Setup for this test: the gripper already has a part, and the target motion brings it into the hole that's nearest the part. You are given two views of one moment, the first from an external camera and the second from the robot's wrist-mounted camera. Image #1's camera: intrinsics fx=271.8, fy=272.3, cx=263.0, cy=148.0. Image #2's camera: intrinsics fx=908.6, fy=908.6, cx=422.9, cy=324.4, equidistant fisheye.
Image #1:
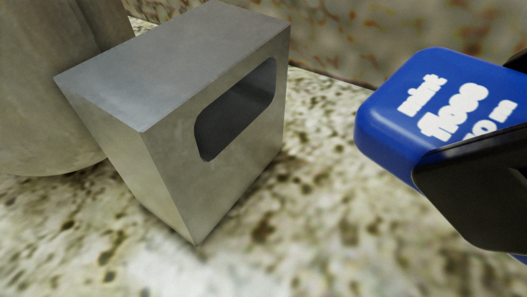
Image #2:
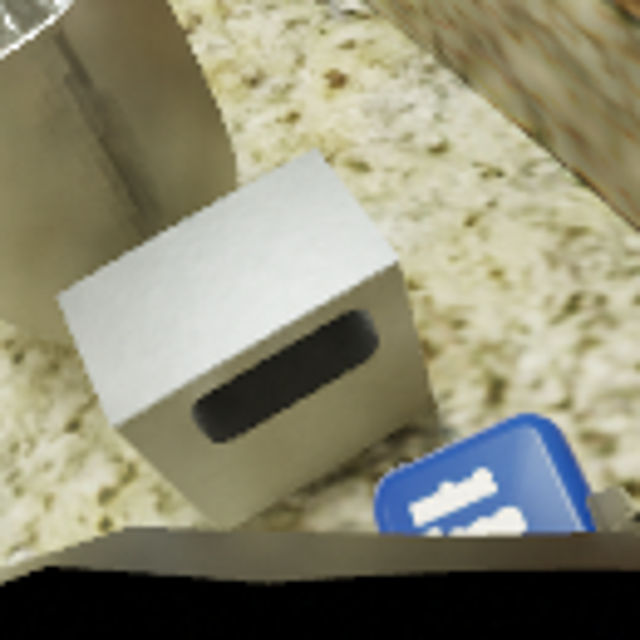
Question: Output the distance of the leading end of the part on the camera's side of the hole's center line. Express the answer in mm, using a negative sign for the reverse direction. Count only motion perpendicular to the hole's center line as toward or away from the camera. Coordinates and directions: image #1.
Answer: -7.9

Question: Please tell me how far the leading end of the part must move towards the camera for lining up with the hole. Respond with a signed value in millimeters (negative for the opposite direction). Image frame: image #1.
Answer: 7.9

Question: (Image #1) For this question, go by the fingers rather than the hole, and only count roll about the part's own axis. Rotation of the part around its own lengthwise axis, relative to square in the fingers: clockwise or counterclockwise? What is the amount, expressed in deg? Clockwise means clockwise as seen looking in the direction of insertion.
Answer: Counterclockwise, 2°

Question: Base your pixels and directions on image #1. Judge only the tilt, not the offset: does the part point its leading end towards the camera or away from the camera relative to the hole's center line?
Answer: Away

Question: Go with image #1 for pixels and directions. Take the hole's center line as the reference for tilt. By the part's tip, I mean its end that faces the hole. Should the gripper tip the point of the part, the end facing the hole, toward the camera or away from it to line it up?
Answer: Toward the camera

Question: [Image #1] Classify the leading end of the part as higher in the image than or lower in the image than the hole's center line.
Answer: Higher

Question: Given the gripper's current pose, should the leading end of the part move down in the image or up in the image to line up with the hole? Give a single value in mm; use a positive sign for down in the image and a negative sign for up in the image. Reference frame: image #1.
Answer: 20.9

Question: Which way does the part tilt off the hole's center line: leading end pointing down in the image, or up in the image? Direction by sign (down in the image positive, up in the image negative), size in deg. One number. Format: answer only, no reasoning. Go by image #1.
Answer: -7

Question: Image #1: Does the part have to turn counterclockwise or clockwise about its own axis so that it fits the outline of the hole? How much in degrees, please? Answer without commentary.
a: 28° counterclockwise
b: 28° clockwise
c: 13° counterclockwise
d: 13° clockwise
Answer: d
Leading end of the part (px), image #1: (383, 92)
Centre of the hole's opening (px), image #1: (241, 107)
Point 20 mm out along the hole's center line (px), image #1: (293, 131)
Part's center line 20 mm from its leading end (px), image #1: (453, 126)
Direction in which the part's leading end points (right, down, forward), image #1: [-0.66, -0.54, 0.52]
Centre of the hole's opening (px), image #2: (287, 378)
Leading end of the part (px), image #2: (462, 451)
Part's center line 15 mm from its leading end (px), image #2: (489, 525)
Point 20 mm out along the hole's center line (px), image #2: (333, 453)
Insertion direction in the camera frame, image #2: [-0.52, -0.70, 0.49]
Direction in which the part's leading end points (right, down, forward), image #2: [-0.29, -0.78, 0.55]
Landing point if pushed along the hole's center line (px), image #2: (359, 304)
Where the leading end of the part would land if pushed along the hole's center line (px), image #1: (274, 53)
